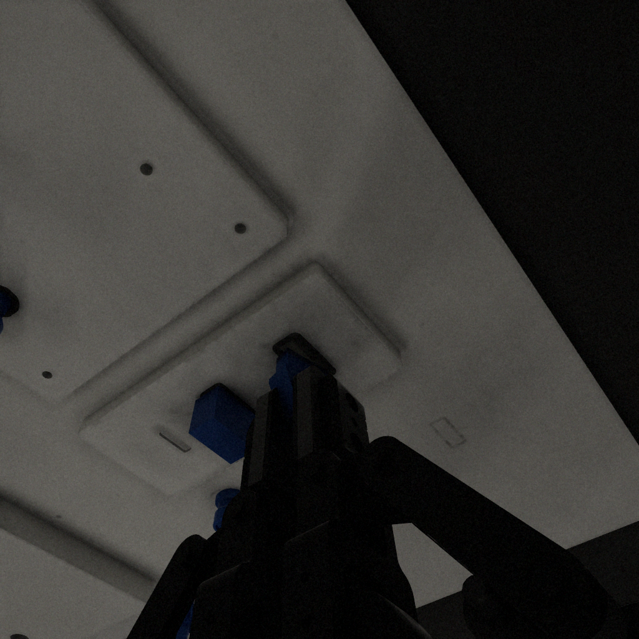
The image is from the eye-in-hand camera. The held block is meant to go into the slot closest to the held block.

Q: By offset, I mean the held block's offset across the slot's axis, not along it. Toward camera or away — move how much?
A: 2.0 mm toward the camera.
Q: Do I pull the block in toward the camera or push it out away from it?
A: Pull it in toward the camera, 2.0 mm.
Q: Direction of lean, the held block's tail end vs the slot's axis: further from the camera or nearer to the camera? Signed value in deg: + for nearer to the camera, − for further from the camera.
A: 0
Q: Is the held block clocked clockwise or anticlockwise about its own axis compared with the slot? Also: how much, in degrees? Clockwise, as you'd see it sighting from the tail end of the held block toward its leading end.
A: anticlockwise, 14°
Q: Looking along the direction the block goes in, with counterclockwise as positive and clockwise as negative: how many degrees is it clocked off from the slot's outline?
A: 14°
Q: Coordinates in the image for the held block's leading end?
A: [302, 365]
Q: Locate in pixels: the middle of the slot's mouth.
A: [304, 360]
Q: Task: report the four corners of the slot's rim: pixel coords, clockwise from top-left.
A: [278, 348], [295, 337], [330, 371], [313, 381]
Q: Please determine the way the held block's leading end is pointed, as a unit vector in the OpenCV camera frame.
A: [-0.03, -0.59, 0.80]
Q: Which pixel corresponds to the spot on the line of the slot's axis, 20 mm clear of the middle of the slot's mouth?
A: [305, 400]
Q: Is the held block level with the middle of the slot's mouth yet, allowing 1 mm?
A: yes
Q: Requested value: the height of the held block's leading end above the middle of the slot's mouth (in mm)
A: 0.4 mm
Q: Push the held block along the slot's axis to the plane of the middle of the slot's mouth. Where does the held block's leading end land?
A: [302, 364]
